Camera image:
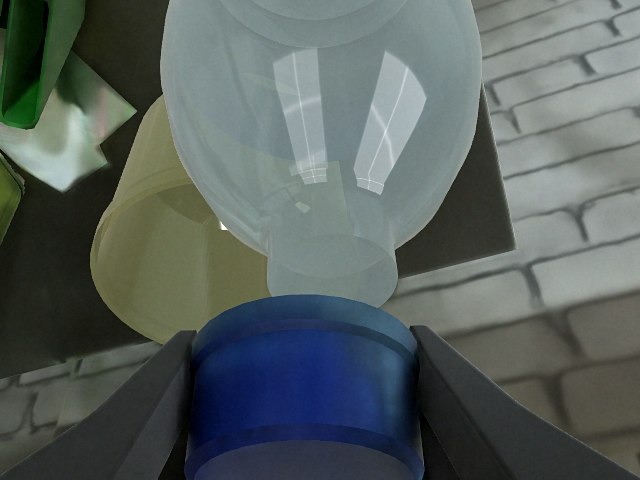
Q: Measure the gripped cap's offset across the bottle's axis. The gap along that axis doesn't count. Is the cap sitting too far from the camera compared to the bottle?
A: No
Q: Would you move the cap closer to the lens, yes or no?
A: No
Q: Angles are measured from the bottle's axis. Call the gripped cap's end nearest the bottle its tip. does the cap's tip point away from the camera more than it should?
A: no
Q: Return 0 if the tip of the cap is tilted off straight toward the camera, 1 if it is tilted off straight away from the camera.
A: 0
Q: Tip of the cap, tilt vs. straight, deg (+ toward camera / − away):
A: 5°
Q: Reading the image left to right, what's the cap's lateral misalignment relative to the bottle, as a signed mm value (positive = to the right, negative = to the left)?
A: -5.3 mm
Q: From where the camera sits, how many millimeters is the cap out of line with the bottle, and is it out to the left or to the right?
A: 5.3 mm, to the left
